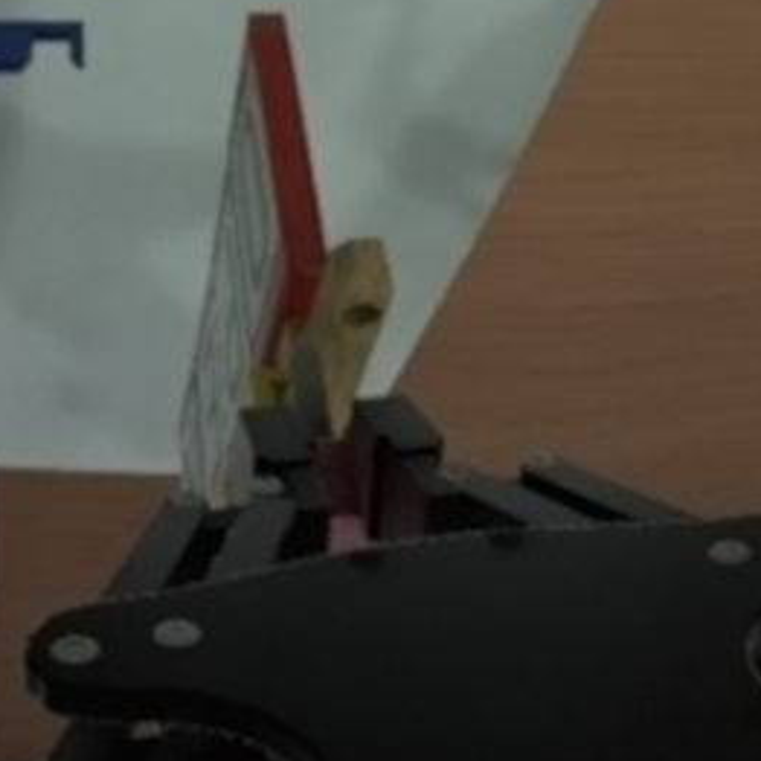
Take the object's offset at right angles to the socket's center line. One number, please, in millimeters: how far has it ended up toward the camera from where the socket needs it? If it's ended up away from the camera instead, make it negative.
-1.6 mm

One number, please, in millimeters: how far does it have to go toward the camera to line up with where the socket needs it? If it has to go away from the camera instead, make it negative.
+1.6 mm

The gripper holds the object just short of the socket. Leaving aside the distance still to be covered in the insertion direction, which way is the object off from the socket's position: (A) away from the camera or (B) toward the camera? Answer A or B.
A

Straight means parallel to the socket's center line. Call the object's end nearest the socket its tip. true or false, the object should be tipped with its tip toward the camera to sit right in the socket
false

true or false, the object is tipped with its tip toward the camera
true

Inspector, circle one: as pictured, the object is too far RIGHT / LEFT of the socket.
Left

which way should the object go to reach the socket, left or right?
right
